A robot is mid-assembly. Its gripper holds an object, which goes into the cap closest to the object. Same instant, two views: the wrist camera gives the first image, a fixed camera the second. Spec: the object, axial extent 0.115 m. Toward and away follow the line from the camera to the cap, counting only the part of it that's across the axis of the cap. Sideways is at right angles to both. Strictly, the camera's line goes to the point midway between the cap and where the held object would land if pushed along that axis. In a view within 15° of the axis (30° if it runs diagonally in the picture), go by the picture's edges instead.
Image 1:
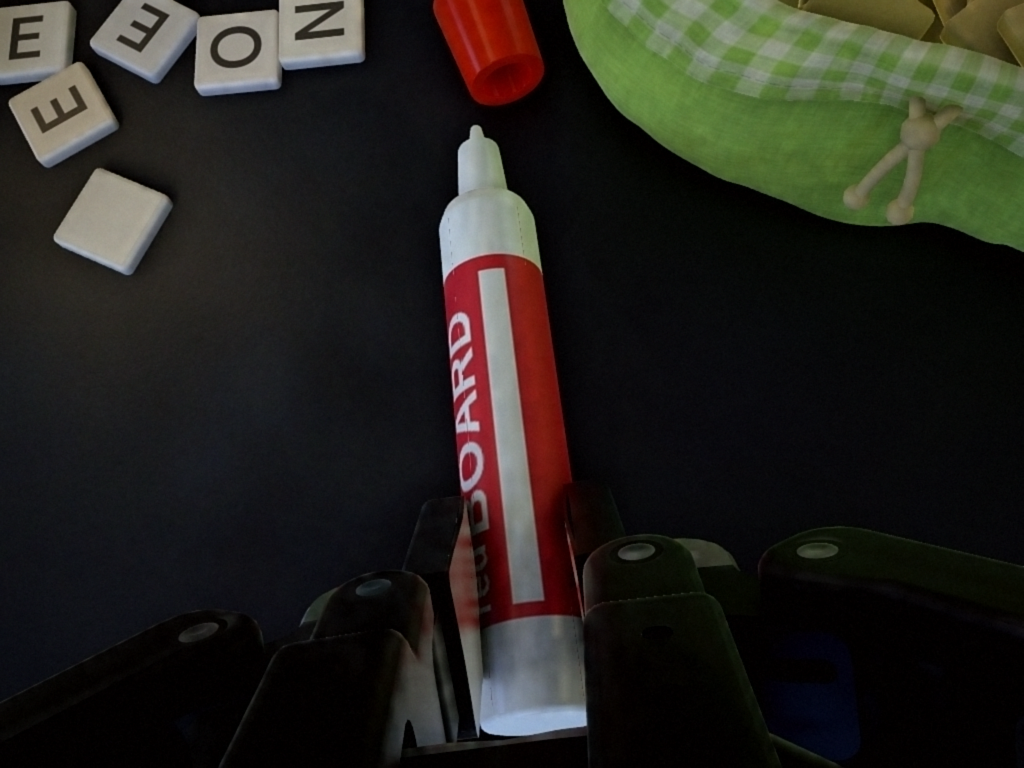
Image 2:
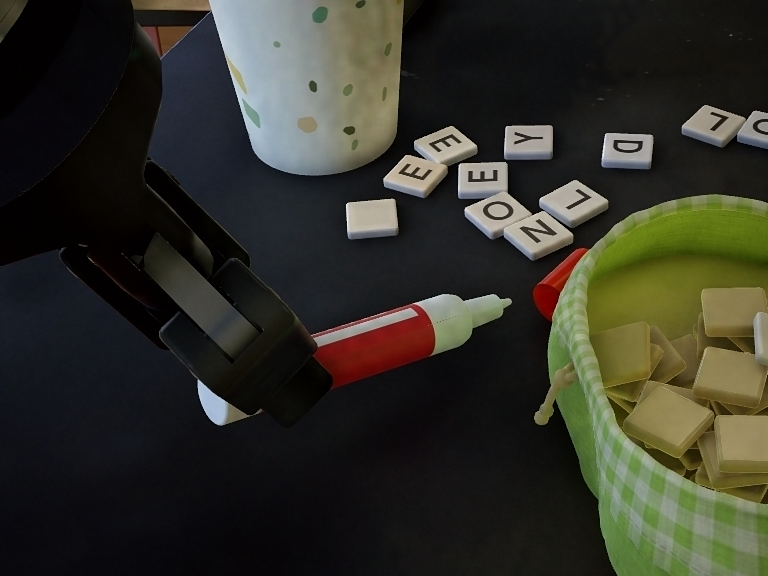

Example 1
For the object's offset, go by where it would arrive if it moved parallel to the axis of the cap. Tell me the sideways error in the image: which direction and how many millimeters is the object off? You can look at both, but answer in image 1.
Left, 9.4 mm
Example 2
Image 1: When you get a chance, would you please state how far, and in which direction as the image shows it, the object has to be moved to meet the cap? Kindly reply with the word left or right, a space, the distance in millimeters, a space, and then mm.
right 9.4 mm
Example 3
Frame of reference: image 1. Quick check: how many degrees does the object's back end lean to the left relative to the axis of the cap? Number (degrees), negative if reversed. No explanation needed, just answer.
10
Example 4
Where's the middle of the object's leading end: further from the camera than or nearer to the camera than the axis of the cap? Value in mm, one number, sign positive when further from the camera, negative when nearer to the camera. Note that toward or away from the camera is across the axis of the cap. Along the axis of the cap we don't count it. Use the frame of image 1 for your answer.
-3.7
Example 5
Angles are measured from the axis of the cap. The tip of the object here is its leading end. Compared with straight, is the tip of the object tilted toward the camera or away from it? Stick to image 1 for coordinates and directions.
The tip is tilted 13° away from the camera.
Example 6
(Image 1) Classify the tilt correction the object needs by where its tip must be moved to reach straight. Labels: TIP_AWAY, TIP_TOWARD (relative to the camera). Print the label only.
TIP_TOWARD
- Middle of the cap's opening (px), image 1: [507, 80]
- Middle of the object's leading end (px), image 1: [475, 127]
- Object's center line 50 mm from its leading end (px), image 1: [499, 339]
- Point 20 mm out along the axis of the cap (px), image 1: [539, 161]
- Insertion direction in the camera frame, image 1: [-0.31, -0.90, 0.30]
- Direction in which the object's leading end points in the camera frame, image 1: [-0.10, -0.87, 0.49]
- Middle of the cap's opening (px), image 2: [551, 304]
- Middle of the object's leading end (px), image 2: [510, 301]
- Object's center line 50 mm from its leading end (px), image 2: [388, 340]
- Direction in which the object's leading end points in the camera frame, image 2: [0.82, -0.24, 0.52]
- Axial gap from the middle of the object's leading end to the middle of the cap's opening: 9.7 mm
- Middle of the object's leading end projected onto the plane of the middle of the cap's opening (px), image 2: [528, 286]
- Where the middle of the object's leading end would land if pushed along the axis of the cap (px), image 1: [461, 88]
